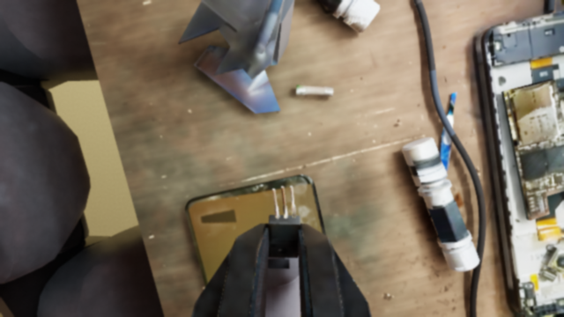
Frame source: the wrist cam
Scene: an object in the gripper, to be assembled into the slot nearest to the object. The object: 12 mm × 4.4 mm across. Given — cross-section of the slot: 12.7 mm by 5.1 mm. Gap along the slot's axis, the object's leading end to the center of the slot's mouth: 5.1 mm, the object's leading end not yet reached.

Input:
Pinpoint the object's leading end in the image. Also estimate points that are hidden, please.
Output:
(282, 252)

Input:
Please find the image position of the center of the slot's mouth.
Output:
(272, 263)

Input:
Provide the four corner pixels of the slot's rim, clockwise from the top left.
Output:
(256, 258), (289, 259), (289, 268), (255, 268)

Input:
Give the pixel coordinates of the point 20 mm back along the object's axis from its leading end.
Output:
(282, 213)

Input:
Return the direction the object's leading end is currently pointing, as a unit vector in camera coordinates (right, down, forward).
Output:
[0.00, 0.82, 0.57]

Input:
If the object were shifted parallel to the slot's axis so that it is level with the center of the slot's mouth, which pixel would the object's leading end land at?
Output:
(282, 263)

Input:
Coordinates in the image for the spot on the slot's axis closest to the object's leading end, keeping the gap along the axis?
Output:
(272, 253)

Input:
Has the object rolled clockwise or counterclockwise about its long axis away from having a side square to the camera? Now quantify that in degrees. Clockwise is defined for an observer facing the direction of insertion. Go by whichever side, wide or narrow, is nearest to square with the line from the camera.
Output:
1° clockwise

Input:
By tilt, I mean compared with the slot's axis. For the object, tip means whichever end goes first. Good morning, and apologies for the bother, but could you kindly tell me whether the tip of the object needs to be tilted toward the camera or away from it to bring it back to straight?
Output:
Toward

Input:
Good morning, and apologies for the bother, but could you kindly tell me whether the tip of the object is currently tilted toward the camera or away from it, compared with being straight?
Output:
Away

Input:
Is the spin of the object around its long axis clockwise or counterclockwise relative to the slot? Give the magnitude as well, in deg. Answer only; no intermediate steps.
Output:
1° clockwise

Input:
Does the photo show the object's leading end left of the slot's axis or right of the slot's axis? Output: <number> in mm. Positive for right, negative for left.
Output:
3.6

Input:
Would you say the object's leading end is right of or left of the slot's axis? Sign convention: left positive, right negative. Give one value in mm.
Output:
-3.6

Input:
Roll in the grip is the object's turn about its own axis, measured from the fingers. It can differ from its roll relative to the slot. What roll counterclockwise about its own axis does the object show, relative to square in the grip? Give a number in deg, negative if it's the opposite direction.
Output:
-1
